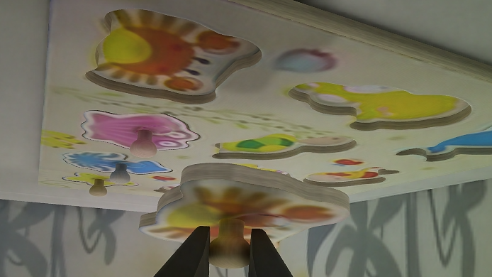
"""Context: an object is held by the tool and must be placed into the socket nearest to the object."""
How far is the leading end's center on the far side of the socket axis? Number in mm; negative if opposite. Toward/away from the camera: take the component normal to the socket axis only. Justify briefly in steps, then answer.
Leading end at (237, 210), socket at (169, 67)
Gap along the axis ≈ 44.2 mm
Pushed straight in, it lands at (246, 61)
Its miss has a component of 14.4 px toward the camera
Scale that way ≈ 1.42 px/mm
Offset = 14.4 / 1.42 = 10.1 mm
Answer: -10.1
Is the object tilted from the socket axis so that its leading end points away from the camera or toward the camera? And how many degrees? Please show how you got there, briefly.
If it were straight, the object would be seen about 83° from end-on
It's seen about 72° from end-on
Its back end leans 83 - 72 = 11° toward the camera, so its leading end points away from the camera
Answer: Away, 11°
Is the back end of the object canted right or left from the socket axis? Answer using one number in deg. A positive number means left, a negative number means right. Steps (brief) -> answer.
Leading end at (237, 210)
10 mm back along its center line: (234, 247)
If it were straight, that would be at (235, 248)
The difference has a component of 1.2 px left
At about 3.77 px/mm, that's 1.2 / 3.77 = 0.3 mm
Its back end leans asin(0.3 / 10) = 2° that way, so its leading end points right
Answer: 2
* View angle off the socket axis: 66°
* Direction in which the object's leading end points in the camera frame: [0.04, -0.90, 0.43]
